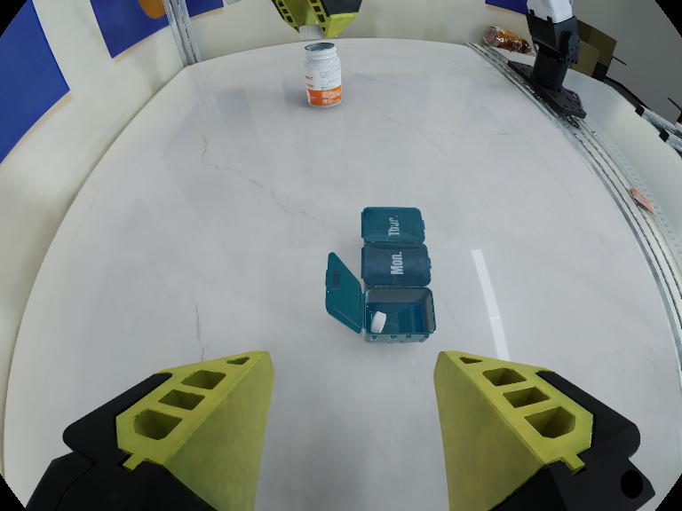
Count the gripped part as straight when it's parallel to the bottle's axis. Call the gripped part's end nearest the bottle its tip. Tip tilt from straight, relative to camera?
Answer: 6.0° toward the camera.
